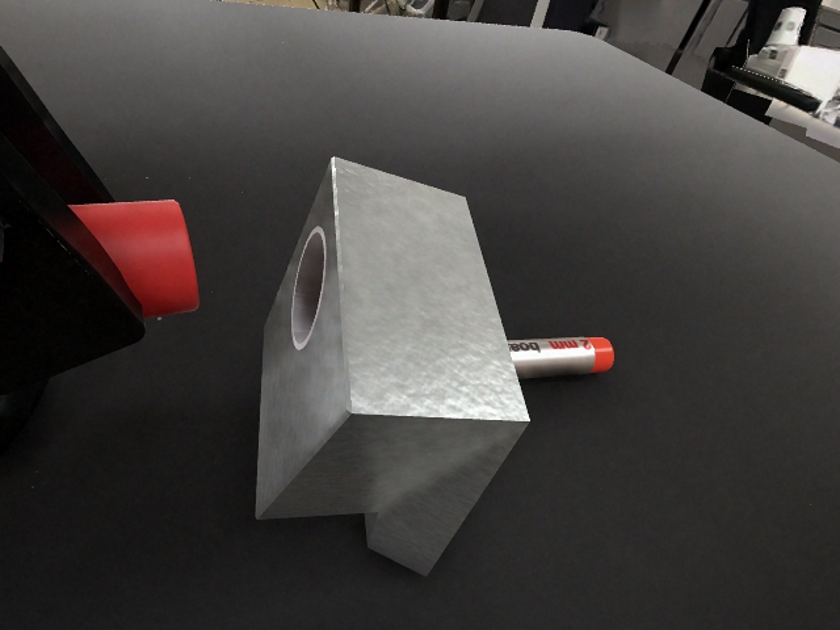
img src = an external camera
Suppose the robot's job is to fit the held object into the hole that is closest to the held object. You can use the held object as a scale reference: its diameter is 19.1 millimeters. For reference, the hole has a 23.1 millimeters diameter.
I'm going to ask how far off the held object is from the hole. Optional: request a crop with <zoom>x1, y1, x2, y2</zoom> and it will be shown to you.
<zoom>0, 100, 340, 440</zoom>
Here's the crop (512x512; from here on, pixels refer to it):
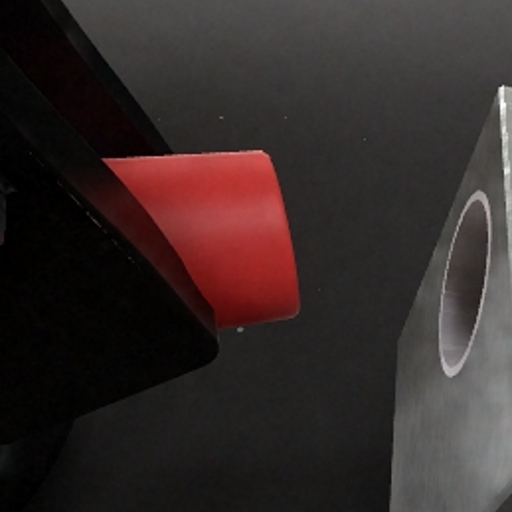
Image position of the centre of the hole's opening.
(462, 283)
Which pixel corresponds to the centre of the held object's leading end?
(281, 235)
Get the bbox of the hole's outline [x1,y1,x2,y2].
[441, 199, 487, 367]
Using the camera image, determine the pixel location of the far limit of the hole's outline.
(445, 279)
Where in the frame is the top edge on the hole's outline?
(476, 199)
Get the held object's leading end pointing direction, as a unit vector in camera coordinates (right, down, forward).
[0.84, -0.18, 0.51]
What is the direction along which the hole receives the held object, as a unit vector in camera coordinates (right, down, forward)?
[0.88, 0.14, 0.45]
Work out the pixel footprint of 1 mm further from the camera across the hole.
1.6
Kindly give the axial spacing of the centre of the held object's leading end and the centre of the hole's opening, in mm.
22.5 mm
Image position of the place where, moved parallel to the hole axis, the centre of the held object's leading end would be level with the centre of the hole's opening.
(473, 269)
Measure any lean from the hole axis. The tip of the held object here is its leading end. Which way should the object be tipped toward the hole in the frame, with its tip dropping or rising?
dropping
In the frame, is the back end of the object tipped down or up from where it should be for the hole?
down
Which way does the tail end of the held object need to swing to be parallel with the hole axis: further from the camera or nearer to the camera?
further
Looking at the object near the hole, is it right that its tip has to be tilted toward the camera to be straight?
Yes
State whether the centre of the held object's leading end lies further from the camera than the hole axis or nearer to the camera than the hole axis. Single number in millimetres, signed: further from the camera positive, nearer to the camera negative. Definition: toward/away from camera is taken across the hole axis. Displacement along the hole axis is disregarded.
-4.7
